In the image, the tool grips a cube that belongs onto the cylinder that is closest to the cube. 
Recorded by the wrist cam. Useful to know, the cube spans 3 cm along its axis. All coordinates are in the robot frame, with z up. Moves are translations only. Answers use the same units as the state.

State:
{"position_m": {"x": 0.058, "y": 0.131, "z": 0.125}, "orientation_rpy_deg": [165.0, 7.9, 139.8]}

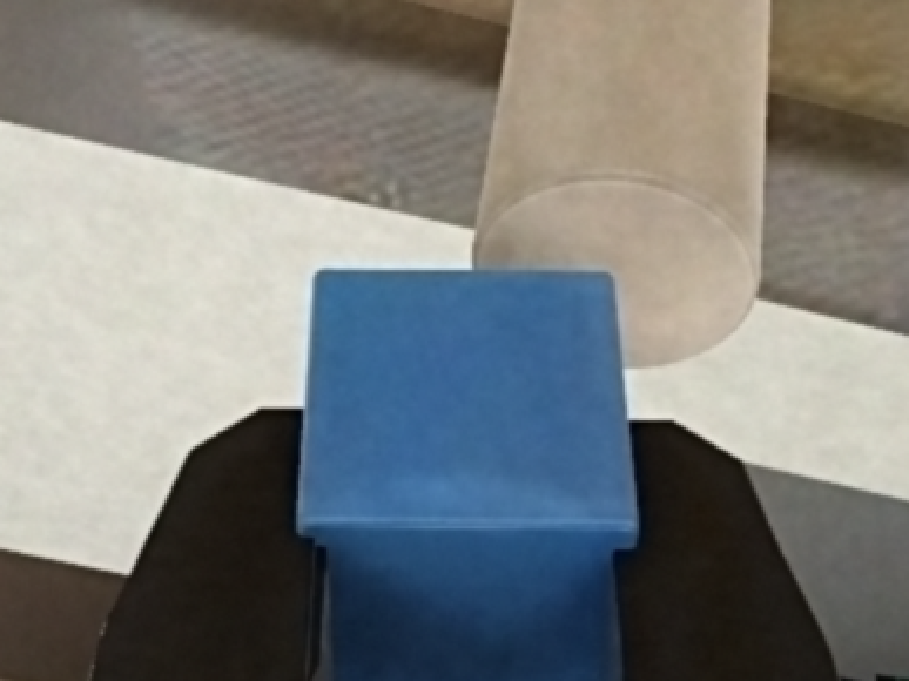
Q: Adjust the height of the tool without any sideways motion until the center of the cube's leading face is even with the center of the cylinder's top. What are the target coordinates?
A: {"x": 0.058, "y": 0.131, "z": 0.105}
